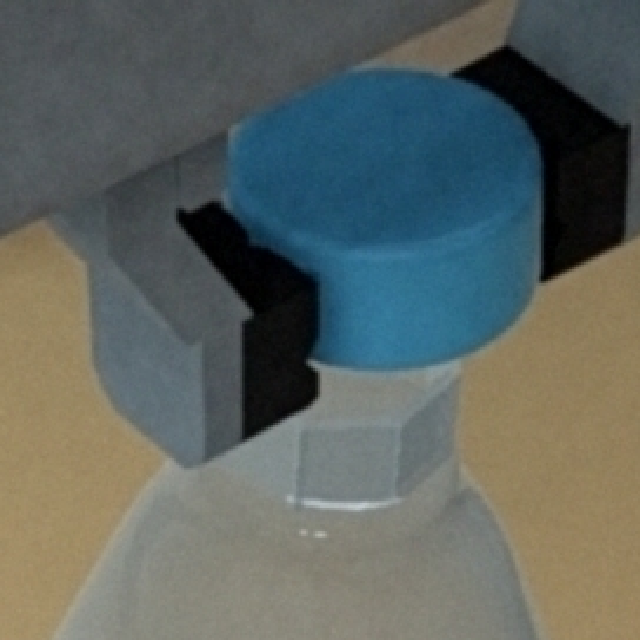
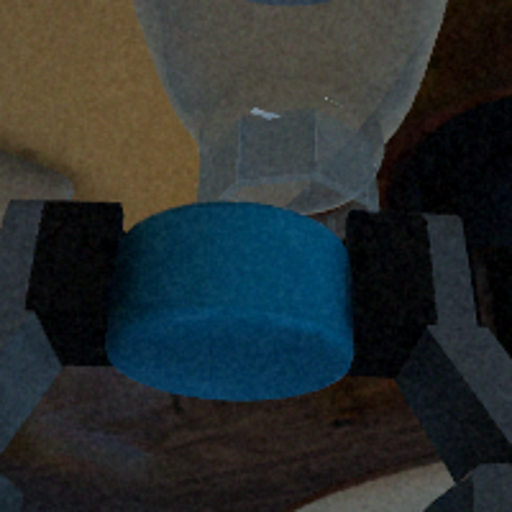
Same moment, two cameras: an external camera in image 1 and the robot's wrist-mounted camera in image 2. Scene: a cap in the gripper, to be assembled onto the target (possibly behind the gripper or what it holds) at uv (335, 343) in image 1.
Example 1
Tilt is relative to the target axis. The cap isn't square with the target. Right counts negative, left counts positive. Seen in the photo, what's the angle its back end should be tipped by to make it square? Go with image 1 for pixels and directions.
-5°
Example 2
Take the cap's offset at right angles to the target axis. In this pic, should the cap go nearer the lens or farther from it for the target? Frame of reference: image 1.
Nearer
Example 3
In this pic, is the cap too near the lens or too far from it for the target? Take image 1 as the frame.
Too far
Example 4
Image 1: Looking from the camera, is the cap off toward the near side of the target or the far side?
Far side
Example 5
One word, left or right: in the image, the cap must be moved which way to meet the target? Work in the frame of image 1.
left
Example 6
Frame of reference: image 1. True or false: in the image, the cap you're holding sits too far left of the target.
False
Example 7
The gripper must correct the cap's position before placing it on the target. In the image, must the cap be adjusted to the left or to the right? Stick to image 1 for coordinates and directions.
To the left
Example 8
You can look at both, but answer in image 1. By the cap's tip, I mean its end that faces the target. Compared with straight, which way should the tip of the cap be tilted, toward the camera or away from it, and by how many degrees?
Away from the camera, 4°
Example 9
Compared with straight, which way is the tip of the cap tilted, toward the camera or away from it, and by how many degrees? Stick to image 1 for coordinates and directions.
Toward the camera, 4°
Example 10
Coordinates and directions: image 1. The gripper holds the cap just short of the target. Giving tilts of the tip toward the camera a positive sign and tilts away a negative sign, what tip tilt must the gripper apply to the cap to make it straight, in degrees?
-4°
